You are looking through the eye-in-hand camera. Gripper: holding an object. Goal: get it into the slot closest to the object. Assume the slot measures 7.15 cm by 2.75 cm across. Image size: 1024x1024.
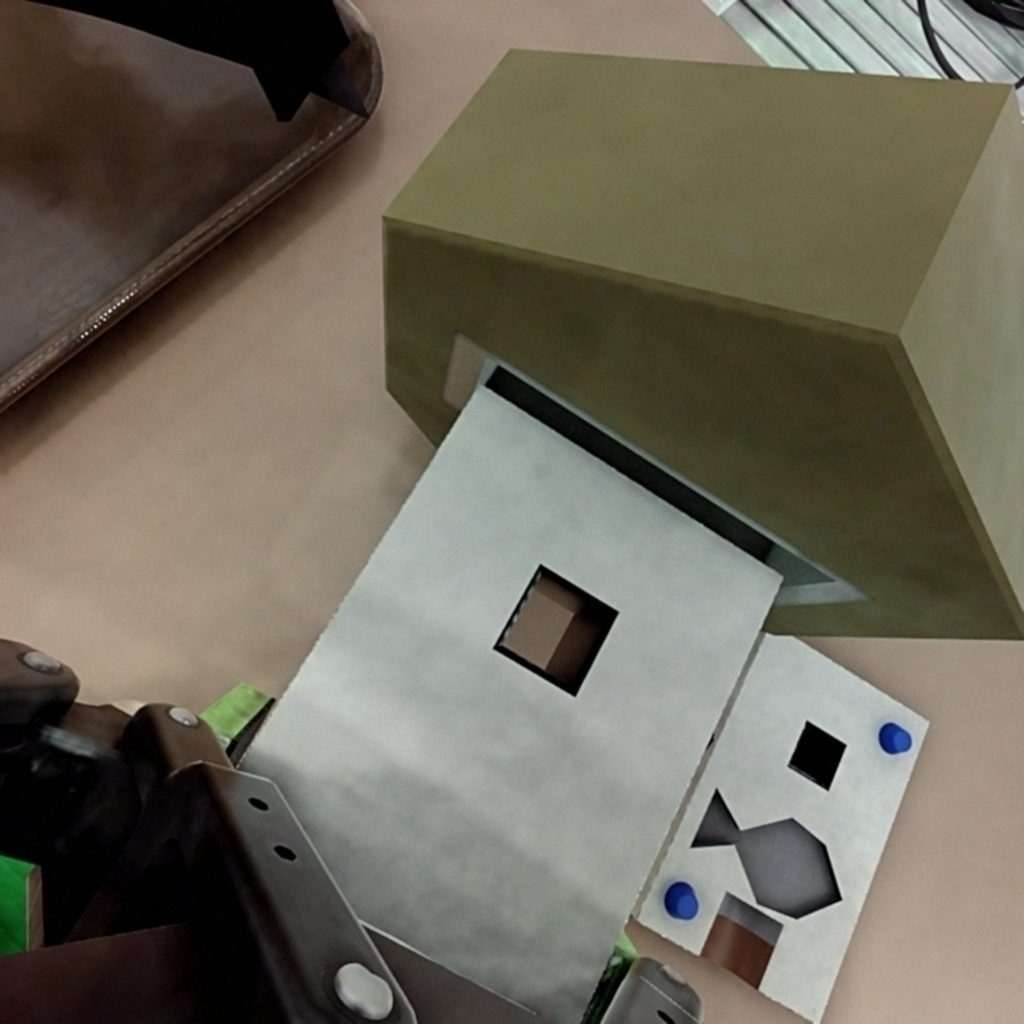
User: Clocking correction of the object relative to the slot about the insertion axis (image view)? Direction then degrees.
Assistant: CCW 2 deg
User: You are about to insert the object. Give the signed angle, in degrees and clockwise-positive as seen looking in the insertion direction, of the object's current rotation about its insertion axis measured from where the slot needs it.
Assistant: +2°
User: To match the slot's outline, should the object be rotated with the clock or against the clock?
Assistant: against
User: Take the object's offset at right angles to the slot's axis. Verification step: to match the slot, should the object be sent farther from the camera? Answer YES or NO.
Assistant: NO
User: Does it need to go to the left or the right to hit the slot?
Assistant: right
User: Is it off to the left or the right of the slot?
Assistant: left
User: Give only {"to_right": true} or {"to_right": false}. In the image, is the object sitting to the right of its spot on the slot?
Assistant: {"to_right": false}
